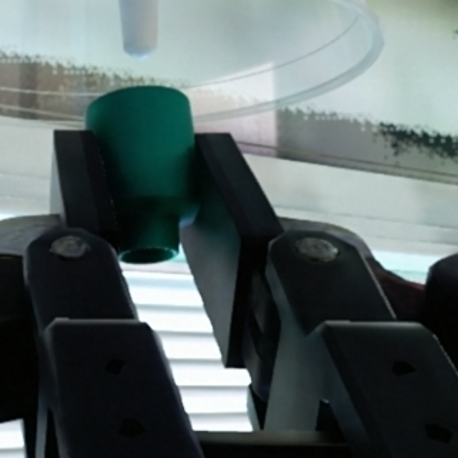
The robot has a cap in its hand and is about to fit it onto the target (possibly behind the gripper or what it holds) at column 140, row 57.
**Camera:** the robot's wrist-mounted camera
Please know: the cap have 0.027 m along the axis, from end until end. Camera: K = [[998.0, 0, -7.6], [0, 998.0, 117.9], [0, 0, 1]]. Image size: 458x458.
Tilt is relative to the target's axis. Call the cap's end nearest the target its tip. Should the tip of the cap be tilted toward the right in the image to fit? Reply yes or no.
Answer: yes

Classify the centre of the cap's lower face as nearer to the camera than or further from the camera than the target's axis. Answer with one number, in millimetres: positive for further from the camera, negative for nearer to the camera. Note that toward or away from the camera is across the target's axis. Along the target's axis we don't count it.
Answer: +1

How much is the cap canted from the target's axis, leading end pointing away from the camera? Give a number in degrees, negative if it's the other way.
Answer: +12

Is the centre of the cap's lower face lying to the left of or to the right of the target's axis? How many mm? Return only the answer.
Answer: 1 mm left
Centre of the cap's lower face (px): (136, 106)
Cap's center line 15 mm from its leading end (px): (142, 186)
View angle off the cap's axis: 63°
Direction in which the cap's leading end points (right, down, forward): [0.00, -0.90, 0.44]
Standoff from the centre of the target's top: 8 mm
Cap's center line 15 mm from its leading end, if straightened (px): (139, 191)
